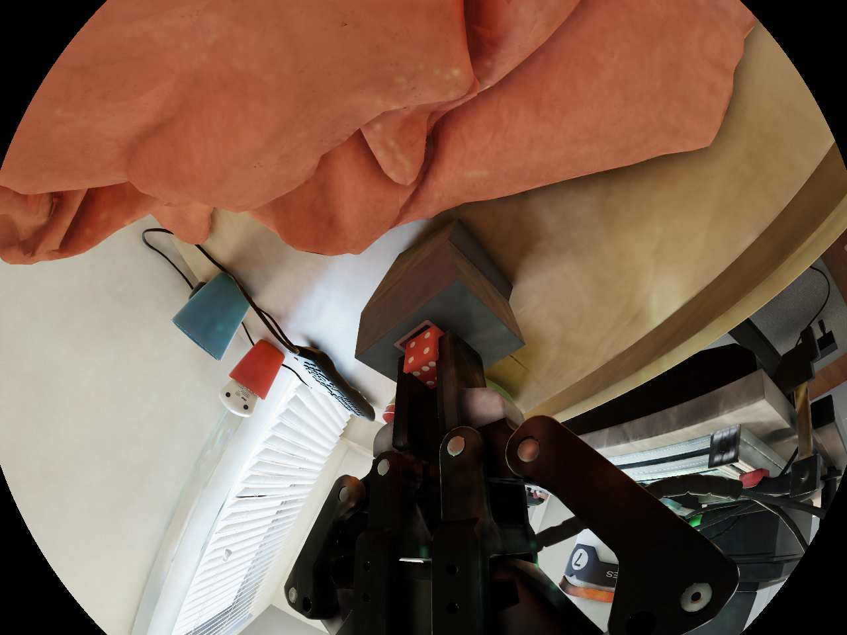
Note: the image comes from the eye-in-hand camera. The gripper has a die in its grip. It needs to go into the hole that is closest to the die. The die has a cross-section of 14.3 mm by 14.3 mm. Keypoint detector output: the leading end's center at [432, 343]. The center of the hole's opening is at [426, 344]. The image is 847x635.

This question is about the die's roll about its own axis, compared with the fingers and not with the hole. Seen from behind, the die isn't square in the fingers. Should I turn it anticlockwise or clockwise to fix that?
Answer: clockwise
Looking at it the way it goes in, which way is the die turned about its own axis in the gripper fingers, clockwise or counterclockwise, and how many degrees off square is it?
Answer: 4° counterclockwise
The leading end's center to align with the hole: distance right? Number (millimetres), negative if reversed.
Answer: -3
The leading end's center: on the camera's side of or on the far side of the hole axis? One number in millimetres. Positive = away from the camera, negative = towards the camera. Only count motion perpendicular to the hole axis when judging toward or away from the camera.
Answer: -3
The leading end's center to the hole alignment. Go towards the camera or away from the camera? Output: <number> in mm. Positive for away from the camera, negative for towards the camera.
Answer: 3
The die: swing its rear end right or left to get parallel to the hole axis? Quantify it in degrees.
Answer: Right, 6°
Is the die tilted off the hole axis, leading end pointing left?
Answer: No
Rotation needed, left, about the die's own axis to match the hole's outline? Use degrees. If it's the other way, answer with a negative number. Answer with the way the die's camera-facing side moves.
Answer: 0
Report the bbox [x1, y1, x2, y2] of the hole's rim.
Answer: [398, 323, 453, 362]
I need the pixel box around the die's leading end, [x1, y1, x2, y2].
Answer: [405, 324, 459, 361]
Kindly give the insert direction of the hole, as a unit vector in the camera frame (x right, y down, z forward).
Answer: [-0.05, -0.65, 0.76]
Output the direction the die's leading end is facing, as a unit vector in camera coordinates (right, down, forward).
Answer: [0.05, -0.66, 0.75]
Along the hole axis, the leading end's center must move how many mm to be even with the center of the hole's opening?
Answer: 3 mm
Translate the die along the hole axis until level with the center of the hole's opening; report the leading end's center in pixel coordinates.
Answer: [432, 339]
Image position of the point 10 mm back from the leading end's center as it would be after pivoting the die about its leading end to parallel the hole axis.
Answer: [434, 364]
